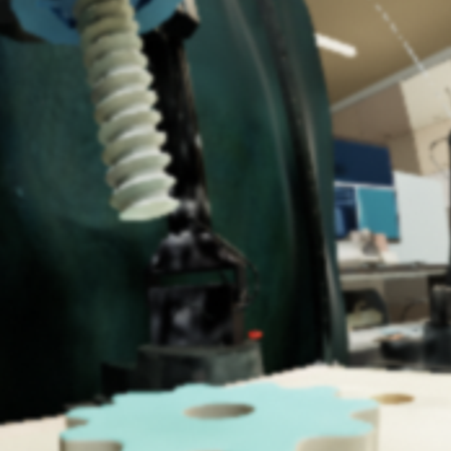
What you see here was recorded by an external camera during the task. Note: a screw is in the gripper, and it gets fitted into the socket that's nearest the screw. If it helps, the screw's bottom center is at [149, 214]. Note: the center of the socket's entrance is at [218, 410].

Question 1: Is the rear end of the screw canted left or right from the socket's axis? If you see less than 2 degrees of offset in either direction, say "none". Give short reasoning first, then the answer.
Bottom at [149, 214]
30 mm back along its center line: [118, 61]
If it were straight, that would be at [128, 57]
The difference has a component of 10.9 px left
At about 5.41 px/mm, that's 10.9 / 5.41 = 2.0 mm
Its rear end leans asin(2.0 / 30) = 4° that way, so its bottom points right
Answer: left
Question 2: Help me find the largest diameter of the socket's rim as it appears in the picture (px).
73
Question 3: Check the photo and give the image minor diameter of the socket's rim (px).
16
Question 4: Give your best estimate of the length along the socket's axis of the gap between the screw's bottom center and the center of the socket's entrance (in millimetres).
32.9
